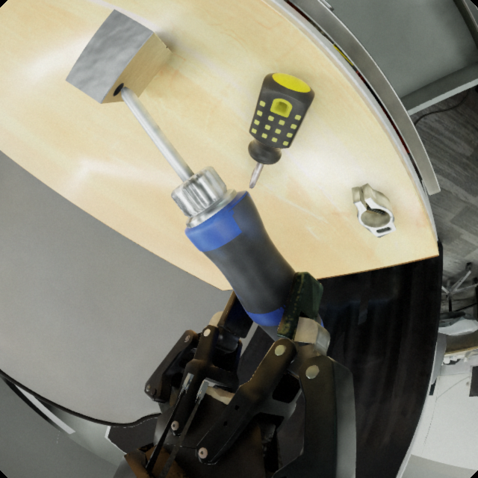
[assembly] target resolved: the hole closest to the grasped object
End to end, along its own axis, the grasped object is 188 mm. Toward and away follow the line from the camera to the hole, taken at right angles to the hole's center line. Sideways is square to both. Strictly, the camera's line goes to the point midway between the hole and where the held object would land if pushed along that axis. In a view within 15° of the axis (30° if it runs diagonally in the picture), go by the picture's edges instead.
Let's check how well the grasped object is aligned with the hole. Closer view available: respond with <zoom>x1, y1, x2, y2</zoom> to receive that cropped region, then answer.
<zoom>80, 30, 180, 130</zoom>
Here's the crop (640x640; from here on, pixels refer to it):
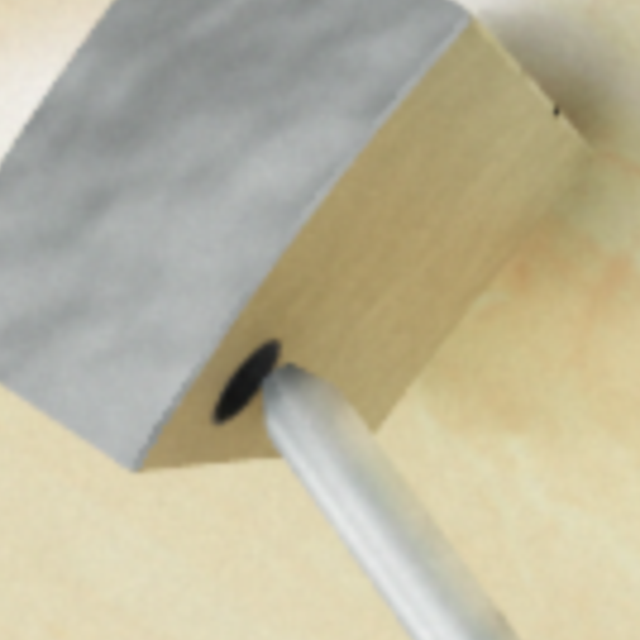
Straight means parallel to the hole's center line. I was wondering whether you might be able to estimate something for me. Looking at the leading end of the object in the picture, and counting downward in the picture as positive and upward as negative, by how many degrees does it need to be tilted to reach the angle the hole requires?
+17°
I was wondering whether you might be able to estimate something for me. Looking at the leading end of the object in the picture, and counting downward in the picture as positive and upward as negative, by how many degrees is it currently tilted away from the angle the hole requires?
-17°
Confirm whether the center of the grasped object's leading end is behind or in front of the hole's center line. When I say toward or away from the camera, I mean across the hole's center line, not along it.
In front
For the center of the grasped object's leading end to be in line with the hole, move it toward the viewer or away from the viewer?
Away
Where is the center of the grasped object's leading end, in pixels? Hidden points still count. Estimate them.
(278, 376)
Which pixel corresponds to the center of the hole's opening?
(246, 382)
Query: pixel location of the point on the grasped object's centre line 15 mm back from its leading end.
(373, 514)
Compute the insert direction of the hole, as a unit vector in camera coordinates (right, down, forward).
[-0.73, -0.51, -0.45]
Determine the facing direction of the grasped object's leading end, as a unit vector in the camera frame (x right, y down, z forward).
[-0.54, -0.77, -0.33]
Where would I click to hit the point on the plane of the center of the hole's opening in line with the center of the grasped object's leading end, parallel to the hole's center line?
(248, 356)
